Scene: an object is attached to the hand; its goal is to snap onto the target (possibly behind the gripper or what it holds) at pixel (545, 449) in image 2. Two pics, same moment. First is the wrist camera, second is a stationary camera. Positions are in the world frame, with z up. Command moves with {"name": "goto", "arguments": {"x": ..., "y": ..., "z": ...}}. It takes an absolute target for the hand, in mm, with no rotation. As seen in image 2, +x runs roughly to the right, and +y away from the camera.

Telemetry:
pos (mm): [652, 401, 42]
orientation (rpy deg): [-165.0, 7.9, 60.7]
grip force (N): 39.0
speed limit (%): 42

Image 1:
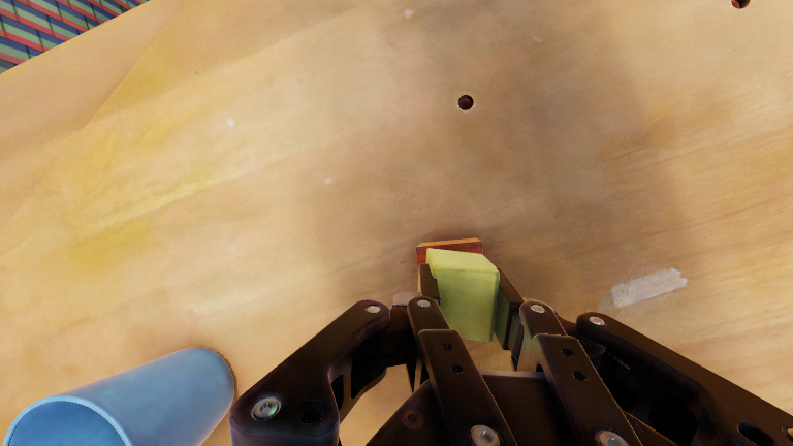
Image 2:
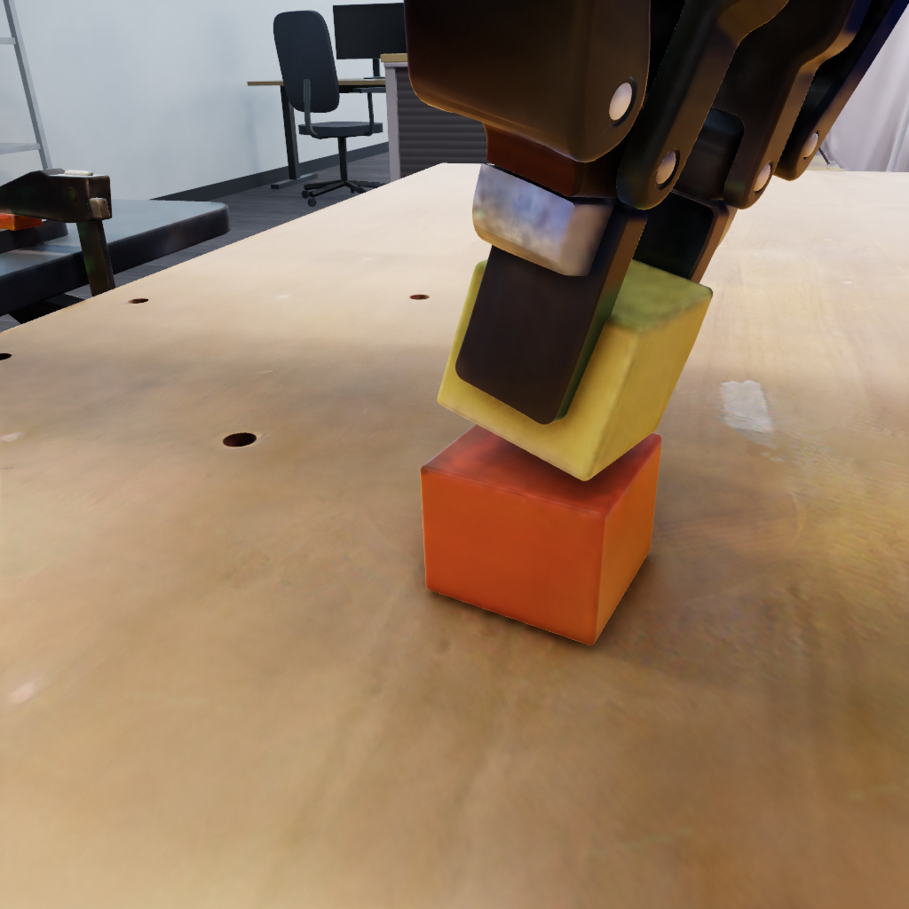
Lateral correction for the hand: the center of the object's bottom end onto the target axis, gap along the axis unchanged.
{"name": "goto", "arguments": {"x": 652, "y": 401, "z": 42}}
